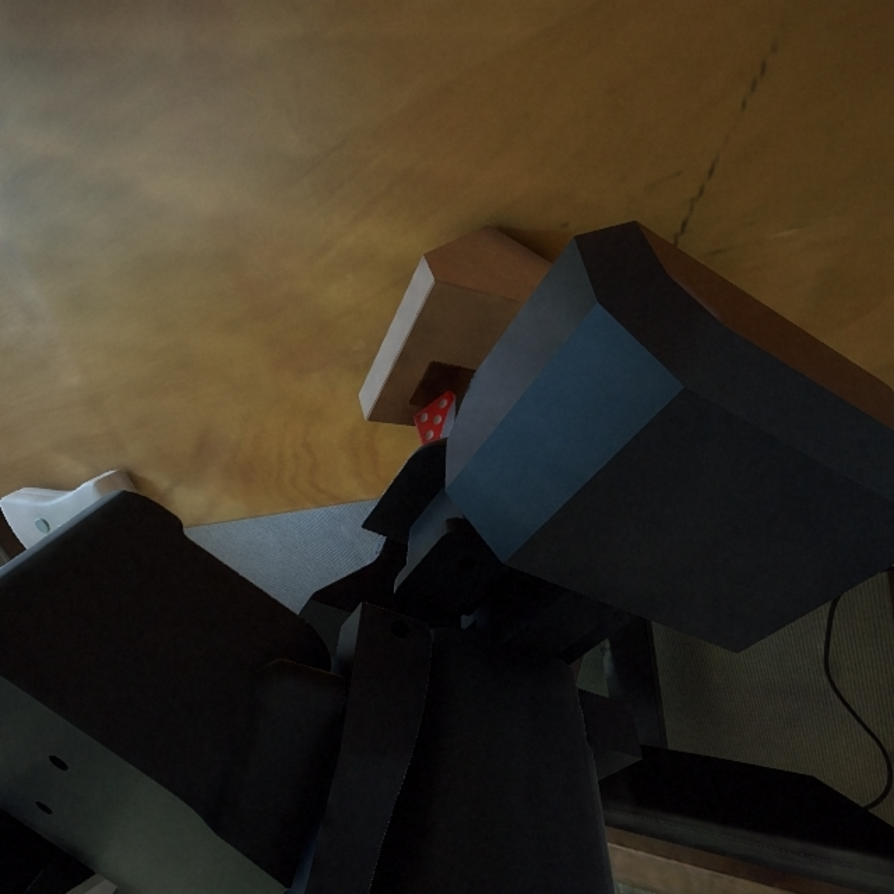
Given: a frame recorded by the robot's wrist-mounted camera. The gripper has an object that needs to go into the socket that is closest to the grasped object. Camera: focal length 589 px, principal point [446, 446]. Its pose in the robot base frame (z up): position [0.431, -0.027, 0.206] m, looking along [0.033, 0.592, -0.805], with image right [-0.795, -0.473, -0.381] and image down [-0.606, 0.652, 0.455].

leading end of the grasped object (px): [443, 413]
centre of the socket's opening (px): [443, 387]
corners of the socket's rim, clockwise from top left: [431, 360], [480, 369], [454, 411], [407, 405]
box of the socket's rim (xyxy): [407, 360, 480, 411]
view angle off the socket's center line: 47°
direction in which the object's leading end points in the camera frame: [-0.24, -0.74, 0.63]
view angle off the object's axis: 48°
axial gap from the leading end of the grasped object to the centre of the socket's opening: 2.0 mm
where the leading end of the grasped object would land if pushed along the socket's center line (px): [441, 409]
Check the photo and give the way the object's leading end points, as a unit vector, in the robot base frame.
[0.66, 0.00, -0.75]
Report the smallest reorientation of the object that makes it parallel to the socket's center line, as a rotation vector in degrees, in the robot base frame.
[0, -2, 0]
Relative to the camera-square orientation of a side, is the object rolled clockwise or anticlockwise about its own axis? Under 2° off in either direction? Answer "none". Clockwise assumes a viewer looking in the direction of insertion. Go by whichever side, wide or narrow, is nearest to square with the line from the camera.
anticlockwise
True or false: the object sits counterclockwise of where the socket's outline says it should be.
False.
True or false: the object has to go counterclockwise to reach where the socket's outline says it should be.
True.
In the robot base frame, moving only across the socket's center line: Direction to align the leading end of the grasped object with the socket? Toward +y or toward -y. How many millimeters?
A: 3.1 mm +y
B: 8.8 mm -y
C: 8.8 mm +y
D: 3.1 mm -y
B
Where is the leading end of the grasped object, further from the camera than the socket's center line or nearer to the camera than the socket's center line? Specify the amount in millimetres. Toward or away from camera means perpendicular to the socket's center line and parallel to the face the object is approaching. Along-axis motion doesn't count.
further, 9.3 mm
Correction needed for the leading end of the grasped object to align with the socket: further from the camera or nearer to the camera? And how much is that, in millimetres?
nearer, 9.3 mm
